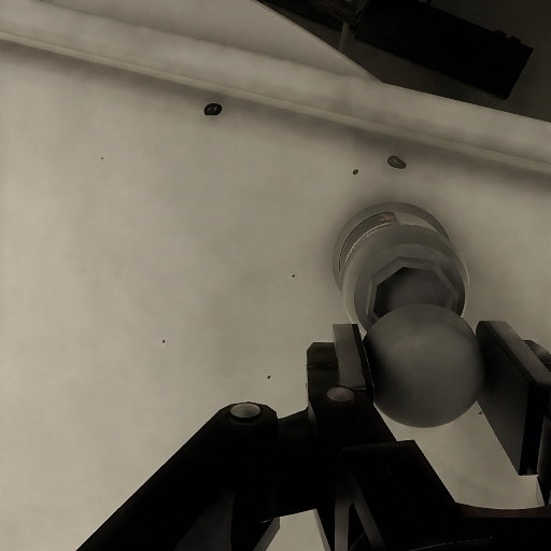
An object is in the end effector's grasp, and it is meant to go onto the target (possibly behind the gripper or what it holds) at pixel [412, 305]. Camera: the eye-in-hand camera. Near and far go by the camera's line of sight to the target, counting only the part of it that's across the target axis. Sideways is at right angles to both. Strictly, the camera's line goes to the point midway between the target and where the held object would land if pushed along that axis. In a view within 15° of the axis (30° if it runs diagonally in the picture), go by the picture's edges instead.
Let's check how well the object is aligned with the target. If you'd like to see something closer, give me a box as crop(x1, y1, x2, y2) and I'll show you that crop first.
crop(230, 220, 520, 510)
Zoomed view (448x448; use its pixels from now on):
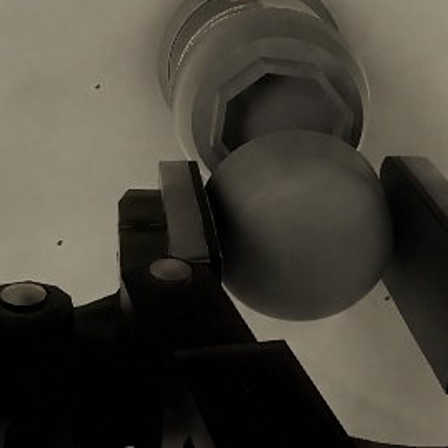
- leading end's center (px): (291, 216)
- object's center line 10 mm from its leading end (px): (303, 244)
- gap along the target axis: 10.5 mm
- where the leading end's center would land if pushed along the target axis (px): (283, 197)
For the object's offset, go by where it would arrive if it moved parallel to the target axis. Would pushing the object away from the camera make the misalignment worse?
Yes
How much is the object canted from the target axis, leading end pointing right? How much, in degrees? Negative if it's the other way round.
-1
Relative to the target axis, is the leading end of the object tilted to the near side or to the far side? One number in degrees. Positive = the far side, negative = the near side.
-8
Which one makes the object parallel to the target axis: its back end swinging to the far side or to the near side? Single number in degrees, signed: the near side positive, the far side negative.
8
